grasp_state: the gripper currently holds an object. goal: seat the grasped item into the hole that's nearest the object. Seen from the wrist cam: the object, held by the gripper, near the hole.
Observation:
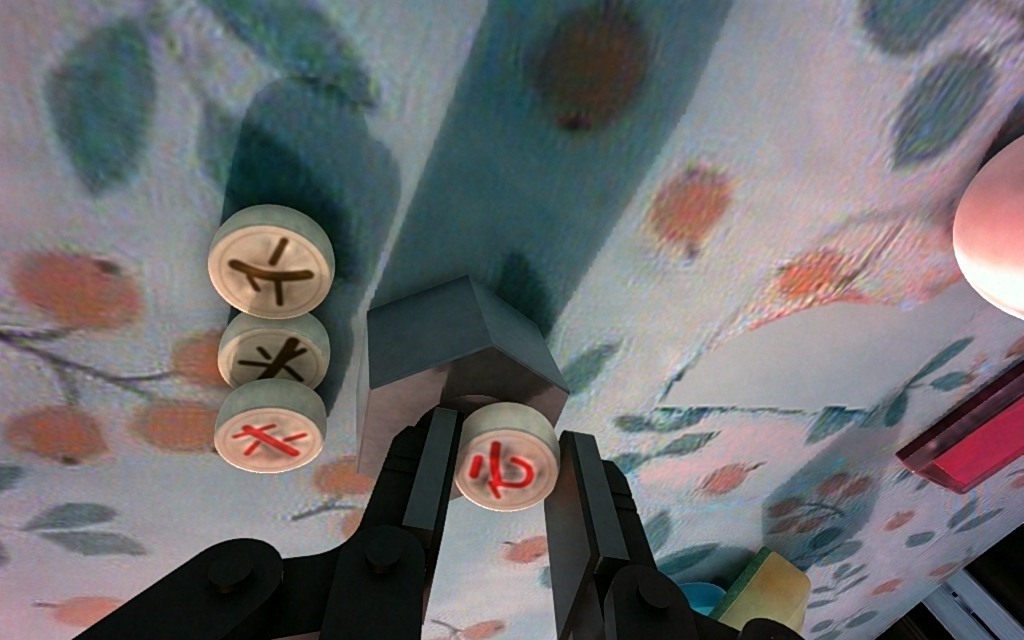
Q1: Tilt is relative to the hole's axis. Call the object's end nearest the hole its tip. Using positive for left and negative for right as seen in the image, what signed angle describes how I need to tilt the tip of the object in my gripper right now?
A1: 12.1°
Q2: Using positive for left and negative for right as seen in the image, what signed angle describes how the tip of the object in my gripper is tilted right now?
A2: -12.1°
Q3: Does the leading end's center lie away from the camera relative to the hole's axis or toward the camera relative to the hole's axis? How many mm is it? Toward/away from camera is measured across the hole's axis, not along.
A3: Away, 2 mm
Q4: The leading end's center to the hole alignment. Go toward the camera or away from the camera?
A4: Toward
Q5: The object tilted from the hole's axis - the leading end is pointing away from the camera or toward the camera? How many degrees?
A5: Away, 15.1°
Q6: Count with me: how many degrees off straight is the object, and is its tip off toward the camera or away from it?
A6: 15.1 degrees, away from the camera.
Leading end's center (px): (506, 443)
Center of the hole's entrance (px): (465, 433)
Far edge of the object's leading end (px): (513, 482)
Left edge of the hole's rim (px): (413, 449)
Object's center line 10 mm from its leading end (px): (506, 471)
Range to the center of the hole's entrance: 12.4 cm
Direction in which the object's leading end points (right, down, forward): [0.00, -0.40, 0.92]
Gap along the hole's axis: 5 mm
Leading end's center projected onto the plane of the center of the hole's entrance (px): (501, 428)
